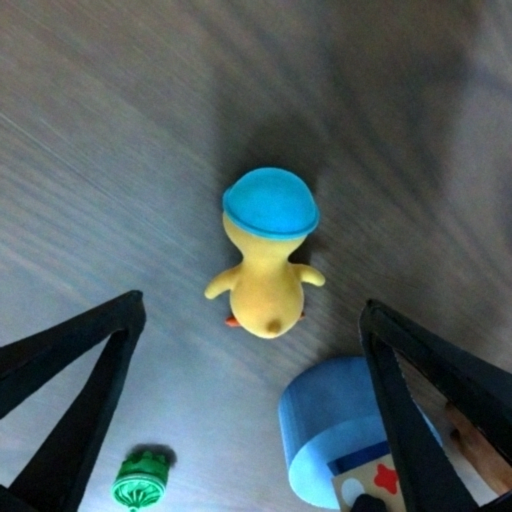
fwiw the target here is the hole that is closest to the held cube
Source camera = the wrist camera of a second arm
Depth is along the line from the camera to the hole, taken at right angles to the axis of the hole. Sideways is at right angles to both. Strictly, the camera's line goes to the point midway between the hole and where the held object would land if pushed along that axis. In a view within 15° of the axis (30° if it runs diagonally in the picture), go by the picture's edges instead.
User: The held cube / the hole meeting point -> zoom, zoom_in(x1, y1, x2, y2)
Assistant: zoom_in(300, 372, 440, 512)
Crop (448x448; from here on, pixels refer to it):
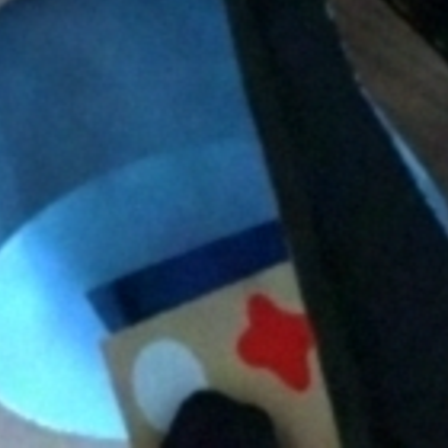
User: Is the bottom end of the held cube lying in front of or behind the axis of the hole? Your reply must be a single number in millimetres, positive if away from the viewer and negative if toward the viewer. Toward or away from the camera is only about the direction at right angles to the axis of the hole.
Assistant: 0.3
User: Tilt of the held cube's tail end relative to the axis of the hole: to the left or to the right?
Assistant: right
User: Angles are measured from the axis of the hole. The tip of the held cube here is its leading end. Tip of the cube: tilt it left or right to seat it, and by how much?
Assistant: Right by 2.6°
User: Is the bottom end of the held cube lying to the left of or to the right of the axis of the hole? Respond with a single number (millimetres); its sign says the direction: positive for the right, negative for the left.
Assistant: -1.0
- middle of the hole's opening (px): x=210, y=307
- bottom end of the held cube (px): x=223, y=347
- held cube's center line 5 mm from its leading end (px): x=234, y=374
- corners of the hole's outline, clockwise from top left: x=80, y=291, x=282, y=215, x=333, y=322, x=147, y=388
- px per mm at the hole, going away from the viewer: 2.3
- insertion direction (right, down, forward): [-0.07, -0.37, 0.93]
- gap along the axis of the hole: 7.7 mm
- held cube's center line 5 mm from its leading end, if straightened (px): x=233, y=374
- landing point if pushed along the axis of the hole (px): x=207, y=309
